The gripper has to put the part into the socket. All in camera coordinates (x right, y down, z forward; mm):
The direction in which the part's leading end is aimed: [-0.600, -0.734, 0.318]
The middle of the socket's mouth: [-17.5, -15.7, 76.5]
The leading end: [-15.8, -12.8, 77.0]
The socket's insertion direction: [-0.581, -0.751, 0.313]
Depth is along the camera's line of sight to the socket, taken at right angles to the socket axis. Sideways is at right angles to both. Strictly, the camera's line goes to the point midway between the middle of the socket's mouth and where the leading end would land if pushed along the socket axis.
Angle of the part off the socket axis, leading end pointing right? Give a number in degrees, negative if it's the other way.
-1
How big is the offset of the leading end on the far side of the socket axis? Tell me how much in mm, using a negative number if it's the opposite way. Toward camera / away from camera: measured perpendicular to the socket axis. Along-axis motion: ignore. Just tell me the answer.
1.6
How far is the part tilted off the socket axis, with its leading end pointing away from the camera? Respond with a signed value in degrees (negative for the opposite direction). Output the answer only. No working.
0
